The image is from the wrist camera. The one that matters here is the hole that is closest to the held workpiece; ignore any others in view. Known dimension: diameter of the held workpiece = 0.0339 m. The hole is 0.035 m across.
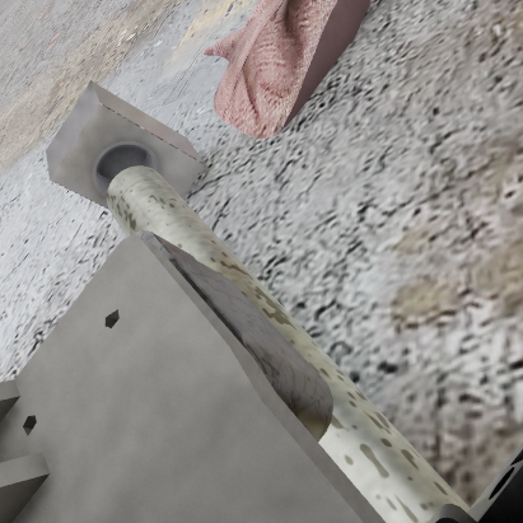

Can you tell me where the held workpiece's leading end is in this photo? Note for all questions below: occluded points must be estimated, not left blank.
[136, 194]
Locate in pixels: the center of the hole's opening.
[126, 172]
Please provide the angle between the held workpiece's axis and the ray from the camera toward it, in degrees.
27 degrees
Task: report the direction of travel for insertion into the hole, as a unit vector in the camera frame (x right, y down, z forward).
[-0.29, -0.38, 0.88]
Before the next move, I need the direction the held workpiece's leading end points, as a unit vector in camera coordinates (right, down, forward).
[-0.40, -0.33, 0.85]
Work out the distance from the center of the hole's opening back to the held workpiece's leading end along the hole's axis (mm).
25.4 mm
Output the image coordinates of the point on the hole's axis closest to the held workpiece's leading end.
[133, 190]
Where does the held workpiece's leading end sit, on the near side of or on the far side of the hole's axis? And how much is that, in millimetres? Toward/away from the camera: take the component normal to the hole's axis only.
far side, 3.4 mm
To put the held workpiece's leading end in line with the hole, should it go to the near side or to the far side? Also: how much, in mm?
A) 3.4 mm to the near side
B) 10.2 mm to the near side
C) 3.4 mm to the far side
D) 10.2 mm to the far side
A
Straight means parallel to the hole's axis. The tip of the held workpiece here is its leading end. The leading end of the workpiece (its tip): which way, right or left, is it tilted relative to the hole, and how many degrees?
Left, 7°
